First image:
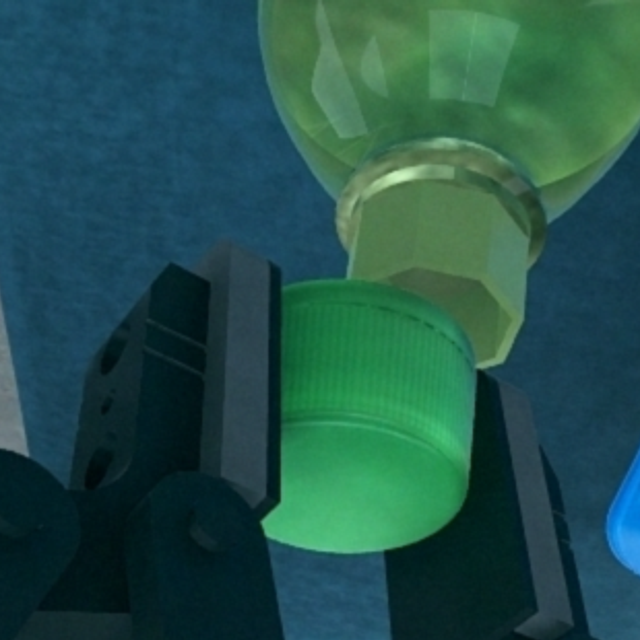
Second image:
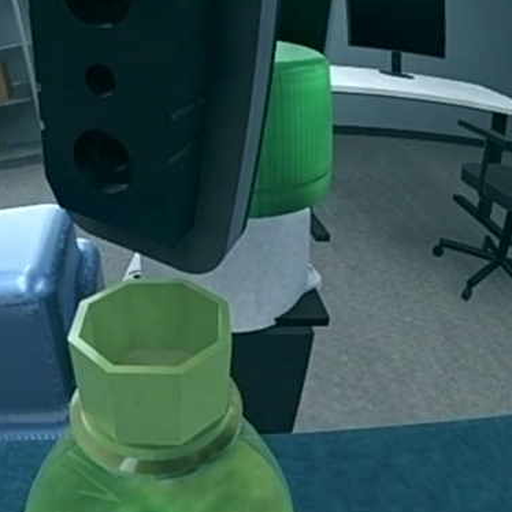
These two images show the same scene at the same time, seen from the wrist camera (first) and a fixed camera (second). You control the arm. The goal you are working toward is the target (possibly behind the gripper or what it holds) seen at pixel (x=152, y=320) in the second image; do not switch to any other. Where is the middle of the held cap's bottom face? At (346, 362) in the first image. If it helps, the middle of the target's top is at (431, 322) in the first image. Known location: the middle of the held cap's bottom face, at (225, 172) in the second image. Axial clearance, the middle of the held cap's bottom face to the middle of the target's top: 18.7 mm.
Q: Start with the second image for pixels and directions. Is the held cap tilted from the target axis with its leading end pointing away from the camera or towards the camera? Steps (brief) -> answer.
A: If it were straight, the held cap would be seen about 71° from end-on
It's seen about 68° from end-on
Its back end leans 71 - 68 = 3° towards the camera, so its leading end points away from the camera
Final answer: Away
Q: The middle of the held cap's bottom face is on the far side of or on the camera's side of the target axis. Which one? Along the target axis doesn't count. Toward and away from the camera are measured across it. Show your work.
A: The second image: leading end at (225, 172), target at (152, 320)
The first image: leading end at (346, 362), target at (431, 322)
Let g be the gap along the axis, d the offset away from the second image's camera, and s the offset to the right in the second image
s ≈ 11.5 mm
In the second image it looks 21.0 mm out along the axis: 0.81 g + 0.58 d - 0.06 s = 21.0
In the first image it looks -9.5 mm across the axis (right is positive): -0.99 d + 0.15 s = -9.5
Solving: g = 18.7 mm, d = 11.3 mm
Final answer: Far side
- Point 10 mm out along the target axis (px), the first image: (424, 380)
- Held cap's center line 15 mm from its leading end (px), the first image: (338, 467)
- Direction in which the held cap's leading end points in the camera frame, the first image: [0.07, -0.81, 0.58]
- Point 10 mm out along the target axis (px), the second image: (148, 261)
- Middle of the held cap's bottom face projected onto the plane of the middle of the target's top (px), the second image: (225, 280)
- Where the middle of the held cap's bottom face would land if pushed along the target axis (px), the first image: (364, 248)
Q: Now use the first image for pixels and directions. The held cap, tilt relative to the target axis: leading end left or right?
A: Left
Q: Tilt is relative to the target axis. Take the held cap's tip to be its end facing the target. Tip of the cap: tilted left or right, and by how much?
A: Left by 4°
